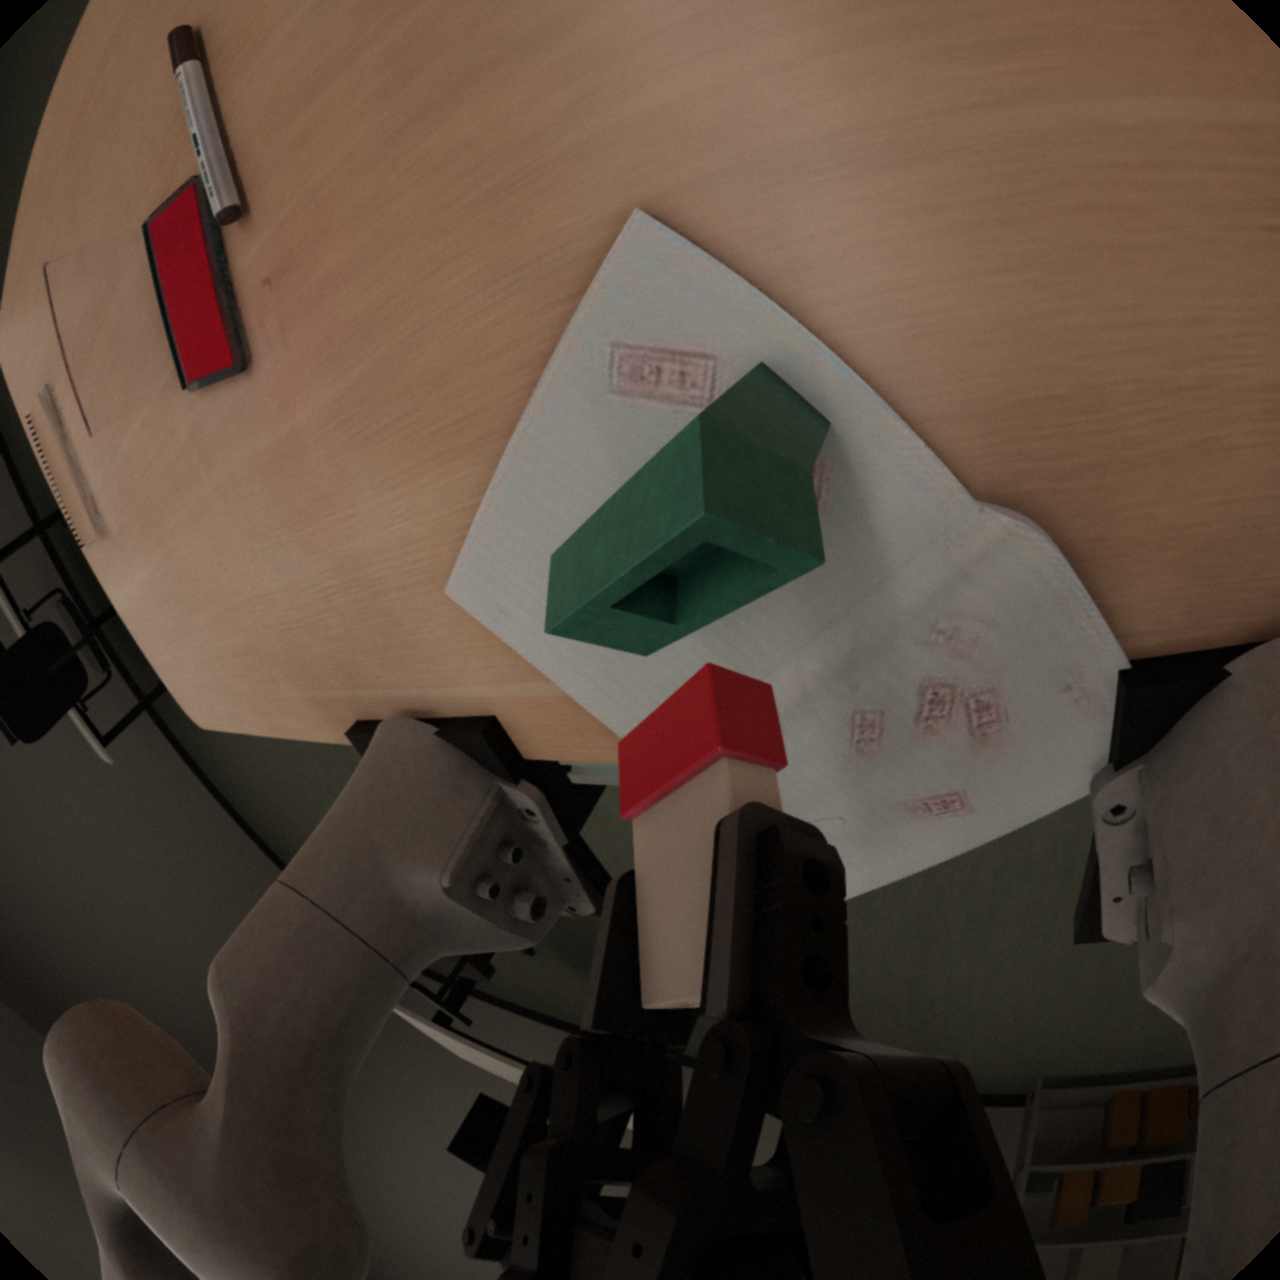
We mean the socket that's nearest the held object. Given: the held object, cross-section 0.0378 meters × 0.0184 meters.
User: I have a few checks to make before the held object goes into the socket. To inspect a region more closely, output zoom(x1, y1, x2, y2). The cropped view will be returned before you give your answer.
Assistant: zoom(410, 420, 960, 970)
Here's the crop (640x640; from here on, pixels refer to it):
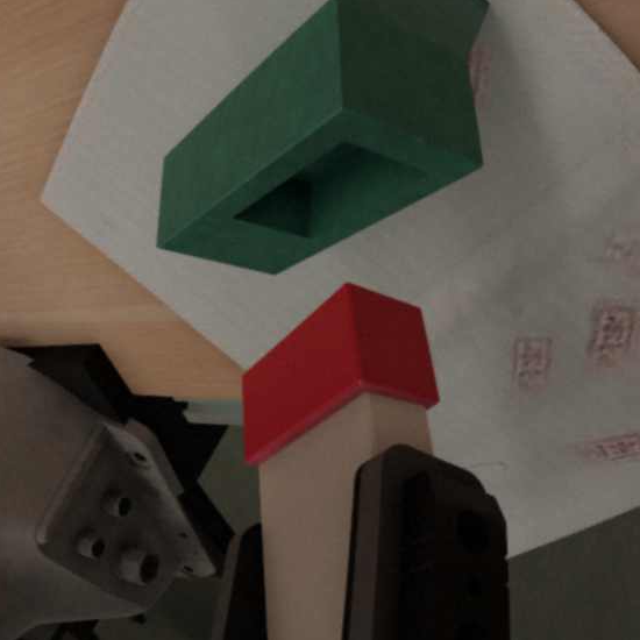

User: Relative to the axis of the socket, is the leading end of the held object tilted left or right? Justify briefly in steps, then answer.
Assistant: Leading end at [326, 343]
30 mm back along its center line: [342, 482]
If it were straight, that would be at [327, 493]
The difference has a component of 14.4 px right
At about 5.39 px/mm, that's 14.4 / 5.39 = 2.7 mm
Its tail end leans asin(2.7 / 30) = 5° that way, so its leading end points left
Answer: Left

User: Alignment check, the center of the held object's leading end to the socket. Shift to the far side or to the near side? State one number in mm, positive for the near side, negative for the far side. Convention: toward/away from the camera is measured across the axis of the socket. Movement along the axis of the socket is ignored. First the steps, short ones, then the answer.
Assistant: Leading end at [326, 343], socket at [325, 196]
Gap along the axis ≈ 32.4 mm
Pushed straight in, it lands at [324, 197]
Its miss has a component of 1.0 px to the far side
Scale that way ≈ 2.04 px/mm
Offset = 1.0 / 2.04 = 0.5 mm
Answer: 0.5

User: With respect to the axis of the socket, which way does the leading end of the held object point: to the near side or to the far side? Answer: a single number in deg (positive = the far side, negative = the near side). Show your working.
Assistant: If it were straight, the held object would be seen about 76° from end-on
It's seen about 58° from end-on
Its tail end leans 76 - 58 = 18° to the near side, so its leading end points to the far side
Answer: 18

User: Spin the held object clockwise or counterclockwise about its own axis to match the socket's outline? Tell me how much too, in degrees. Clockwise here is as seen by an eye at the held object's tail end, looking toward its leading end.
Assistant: 0 deg

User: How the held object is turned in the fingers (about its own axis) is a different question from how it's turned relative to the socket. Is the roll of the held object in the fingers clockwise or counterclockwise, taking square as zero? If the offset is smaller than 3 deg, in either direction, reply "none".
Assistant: none
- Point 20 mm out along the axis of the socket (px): [327, 284]
